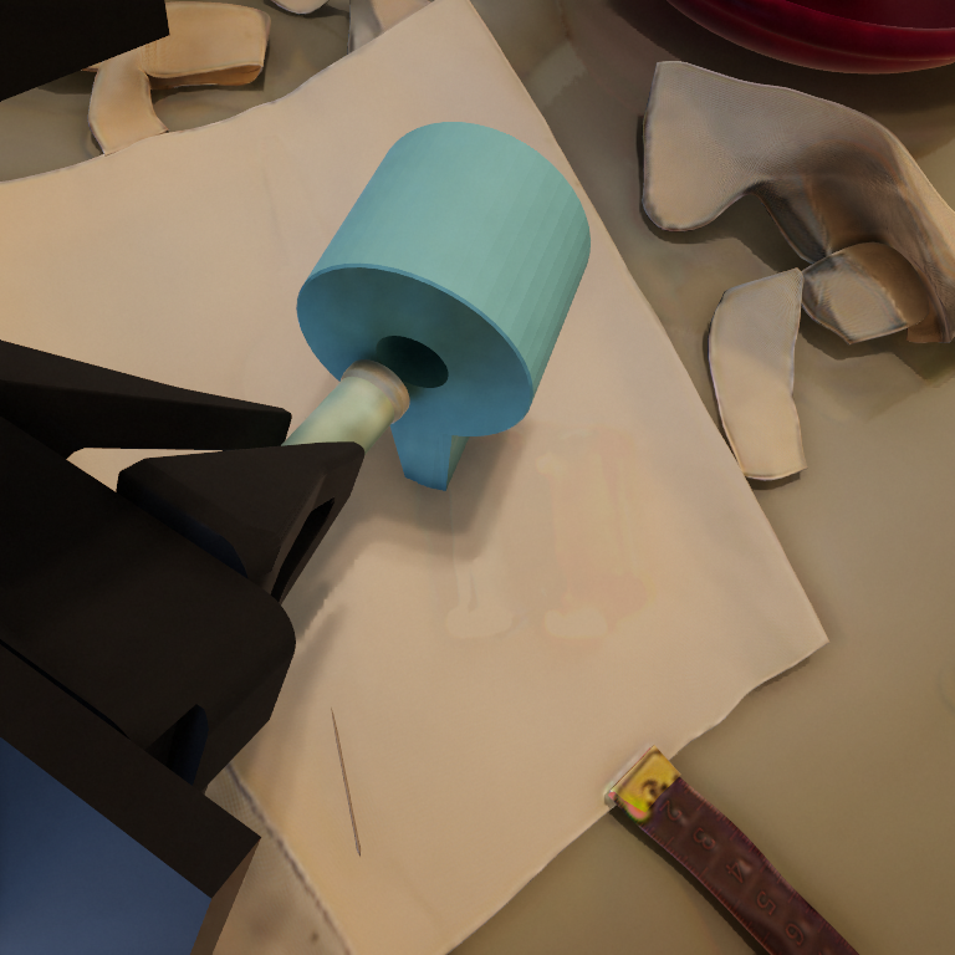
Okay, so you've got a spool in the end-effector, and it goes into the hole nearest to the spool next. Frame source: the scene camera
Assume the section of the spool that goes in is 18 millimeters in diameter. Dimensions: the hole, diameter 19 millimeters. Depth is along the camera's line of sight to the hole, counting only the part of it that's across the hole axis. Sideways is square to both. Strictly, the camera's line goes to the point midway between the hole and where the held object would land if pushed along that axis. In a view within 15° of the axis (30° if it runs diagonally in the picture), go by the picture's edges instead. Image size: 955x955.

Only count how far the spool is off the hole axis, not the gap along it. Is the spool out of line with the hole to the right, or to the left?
left
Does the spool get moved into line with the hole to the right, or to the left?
right
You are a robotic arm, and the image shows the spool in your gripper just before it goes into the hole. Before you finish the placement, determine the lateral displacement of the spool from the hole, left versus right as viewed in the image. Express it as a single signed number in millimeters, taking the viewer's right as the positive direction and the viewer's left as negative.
-4.2 mm
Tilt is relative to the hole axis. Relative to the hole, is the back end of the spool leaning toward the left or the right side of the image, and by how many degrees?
Toward the left side, 11 degrees
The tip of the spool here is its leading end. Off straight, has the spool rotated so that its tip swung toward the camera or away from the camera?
Away from the camera
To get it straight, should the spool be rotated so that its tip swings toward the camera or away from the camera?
Toward the camera
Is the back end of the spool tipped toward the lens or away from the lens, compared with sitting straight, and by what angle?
Toward the lens, 5°
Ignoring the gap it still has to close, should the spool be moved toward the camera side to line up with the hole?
Yes
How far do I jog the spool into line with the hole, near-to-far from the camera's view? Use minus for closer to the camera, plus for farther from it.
-12.2 mm
